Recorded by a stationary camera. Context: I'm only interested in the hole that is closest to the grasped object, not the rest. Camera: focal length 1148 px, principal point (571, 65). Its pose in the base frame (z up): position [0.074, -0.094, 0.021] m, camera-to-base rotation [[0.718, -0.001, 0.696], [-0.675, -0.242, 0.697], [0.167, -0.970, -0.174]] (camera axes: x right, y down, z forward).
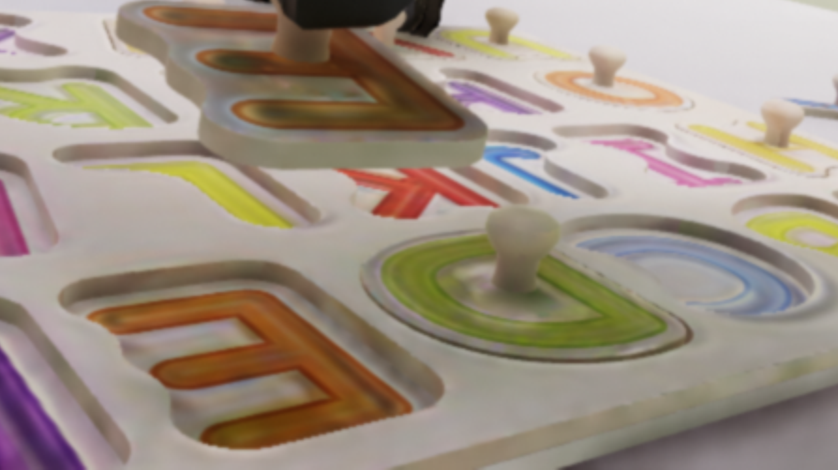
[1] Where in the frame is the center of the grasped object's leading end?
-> (291, 89)

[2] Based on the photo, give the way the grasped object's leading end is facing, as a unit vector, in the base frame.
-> [0.01, 0.10, -0.99]

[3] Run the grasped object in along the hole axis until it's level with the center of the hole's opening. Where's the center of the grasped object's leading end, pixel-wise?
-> (258, 343)

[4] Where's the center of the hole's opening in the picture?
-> (248, 337)

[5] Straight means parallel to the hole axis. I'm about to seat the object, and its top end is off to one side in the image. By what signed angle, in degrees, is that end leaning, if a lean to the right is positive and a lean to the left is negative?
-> 2.6°

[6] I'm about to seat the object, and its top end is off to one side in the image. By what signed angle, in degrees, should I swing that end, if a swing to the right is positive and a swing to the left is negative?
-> -2.6°

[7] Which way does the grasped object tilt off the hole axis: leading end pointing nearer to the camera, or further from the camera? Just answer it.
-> Further

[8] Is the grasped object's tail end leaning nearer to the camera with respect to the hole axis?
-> Yes

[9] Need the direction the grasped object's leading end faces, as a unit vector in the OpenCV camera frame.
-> [-0.23, 0.94, 0.25]

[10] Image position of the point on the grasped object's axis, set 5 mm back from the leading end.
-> (299, 47)

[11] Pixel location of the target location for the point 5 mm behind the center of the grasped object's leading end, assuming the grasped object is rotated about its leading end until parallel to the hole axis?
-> (297, 46)

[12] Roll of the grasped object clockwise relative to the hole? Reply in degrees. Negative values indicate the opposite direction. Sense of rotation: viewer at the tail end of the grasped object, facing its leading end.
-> +8.1

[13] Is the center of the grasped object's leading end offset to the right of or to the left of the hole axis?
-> Right

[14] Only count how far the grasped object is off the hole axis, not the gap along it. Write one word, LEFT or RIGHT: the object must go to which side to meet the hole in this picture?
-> LEFT

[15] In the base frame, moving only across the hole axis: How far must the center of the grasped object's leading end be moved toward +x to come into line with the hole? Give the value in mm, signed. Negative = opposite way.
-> 0

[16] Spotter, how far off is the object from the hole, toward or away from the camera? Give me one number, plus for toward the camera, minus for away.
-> +2 mm

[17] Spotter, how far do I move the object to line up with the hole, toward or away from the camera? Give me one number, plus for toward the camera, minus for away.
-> -2 mm

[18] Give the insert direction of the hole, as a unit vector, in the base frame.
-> [0.00, 0.00, -1.00]

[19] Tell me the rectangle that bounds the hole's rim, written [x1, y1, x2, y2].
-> [60, 260, 444, 446]

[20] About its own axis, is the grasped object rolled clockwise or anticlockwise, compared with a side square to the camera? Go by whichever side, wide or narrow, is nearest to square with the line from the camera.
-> Anticlockwise

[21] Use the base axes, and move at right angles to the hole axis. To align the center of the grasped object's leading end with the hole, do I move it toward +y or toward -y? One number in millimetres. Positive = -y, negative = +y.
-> -2

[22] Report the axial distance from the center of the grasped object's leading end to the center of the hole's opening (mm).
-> 31 mm
